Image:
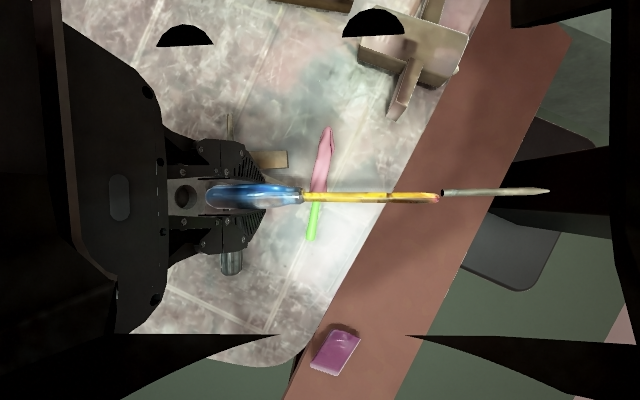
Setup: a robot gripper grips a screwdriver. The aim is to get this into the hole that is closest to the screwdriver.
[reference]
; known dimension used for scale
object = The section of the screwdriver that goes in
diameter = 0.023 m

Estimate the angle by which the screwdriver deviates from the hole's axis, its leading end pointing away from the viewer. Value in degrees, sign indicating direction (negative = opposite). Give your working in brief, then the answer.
Leading end at [209, 197]
50 mm back along its center line: [256, 196]
If it were straight, that would be at [252, 197]
The difference has a component of 5.0 px away from the viewer
At about 0.62 px/mm, that's 5.0 / 0.62 = 8.1 mm
Its tail end leans asin(8.1 / 50) = 9° that way, so its leading end points toward the viewer
=> -9
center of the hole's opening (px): [186, 197]
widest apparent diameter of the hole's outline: 25 px
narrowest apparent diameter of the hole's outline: 23 px
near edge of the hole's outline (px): [174, 197]
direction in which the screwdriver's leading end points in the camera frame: [-0.99, 0.01, 0.13]
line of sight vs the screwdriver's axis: 54°
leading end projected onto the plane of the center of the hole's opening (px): [189, 197]
